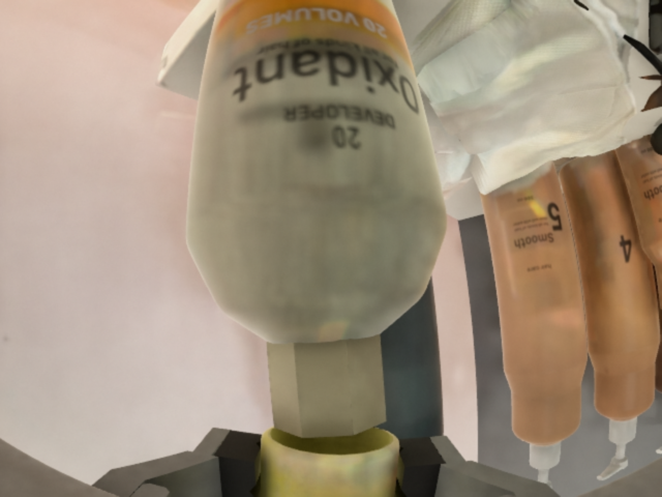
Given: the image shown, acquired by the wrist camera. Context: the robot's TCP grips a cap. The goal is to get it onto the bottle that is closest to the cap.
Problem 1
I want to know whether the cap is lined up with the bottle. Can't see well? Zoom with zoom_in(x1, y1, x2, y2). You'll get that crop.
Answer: zoom_in(240, 257, 480, 497)
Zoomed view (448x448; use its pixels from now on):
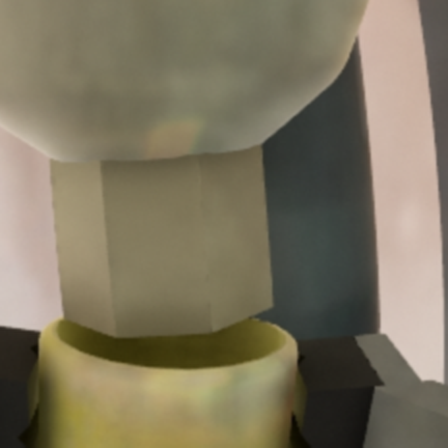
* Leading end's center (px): [169, 333]
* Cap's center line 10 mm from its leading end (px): [165, 400]
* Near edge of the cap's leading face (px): [173, 374]
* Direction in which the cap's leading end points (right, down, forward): [0.05, -0.96, 0.28]
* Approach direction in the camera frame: [-0.08, -0.97, 0.21]
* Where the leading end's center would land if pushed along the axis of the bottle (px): [167, 307]
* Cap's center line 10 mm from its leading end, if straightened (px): [175, 398]
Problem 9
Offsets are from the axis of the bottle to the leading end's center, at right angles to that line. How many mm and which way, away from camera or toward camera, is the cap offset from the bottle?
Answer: 2 mm toward the camera.
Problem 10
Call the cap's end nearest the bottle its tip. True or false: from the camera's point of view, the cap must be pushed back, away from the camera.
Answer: True
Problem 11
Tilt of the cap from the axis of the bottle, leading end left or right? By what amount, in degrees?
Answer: 7° right
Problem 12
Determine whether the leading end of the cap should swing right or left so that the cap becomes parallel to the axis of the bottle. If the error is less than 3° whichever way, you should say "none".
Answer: Left
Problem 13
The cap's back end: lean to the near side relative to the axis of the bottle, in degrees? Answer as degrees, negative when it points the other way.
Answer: +4
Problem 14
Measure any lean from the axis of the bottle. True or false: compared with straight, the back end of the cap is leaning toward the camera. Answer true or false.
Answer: true
